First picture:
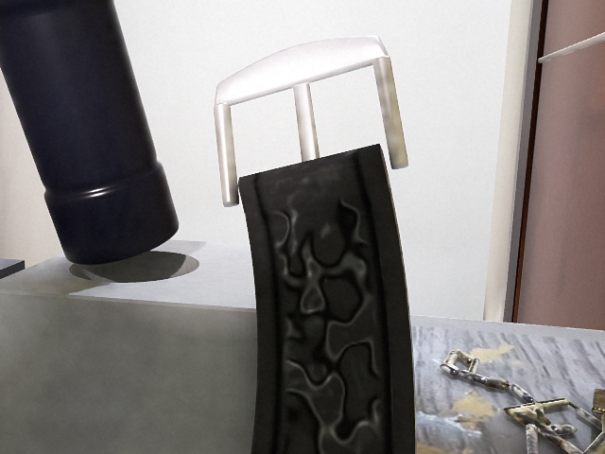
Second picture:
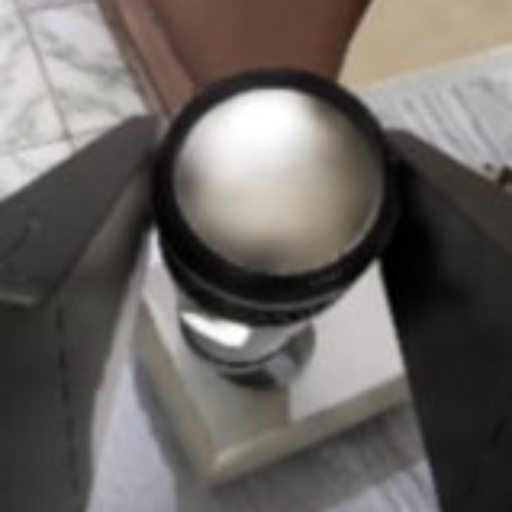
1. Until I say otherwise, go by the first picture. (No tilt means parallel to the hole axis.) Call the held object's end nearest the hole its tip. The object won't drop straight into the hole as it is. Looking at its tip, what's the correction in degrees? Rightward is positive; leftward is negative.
-14°
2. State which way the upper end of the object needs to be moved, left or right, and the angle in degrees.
Right, 14 degrees
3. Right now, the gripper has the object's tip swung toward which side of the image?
Right
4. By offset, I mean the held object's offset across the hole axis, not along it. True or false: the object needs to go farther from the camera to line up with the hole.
False
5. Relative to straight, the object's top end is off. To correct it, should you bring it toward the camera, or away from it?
away
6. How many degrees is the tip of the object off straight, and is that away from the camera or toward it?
7°, away from the camera
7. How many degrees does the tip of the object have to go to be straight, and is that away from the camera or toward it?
7°, toward the camera
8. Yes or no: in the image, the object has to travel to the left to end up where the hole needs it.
No
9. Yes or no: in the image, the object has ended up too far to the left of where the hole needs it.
Yes
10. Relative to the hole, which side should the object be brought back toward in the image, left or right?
Right
